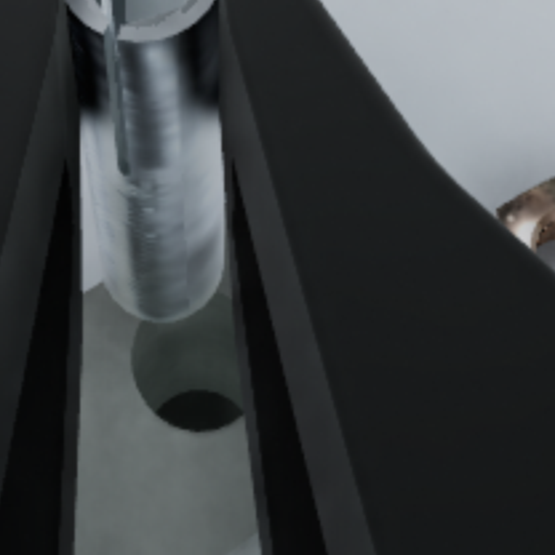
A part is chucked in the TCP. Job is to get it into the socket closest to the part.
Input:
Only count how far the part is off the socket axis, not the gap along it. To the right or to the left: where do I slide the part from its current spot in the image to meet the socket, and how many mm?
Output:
To the right, 3 mm
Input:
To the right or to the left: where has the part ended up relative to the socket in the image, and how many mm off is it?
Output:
To the left, 3 mm
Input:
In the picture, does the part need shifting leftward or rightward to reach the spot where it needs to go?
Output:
It needs shifting rightward.
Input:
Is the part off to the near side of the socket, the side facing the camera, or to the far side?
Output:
far
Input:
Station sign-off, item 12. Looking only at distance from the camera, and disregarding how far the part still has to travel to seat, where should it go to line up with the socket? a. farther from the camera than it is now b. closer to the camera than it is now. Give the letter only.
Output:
b
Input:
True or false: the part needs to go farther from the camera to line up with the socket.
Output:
False
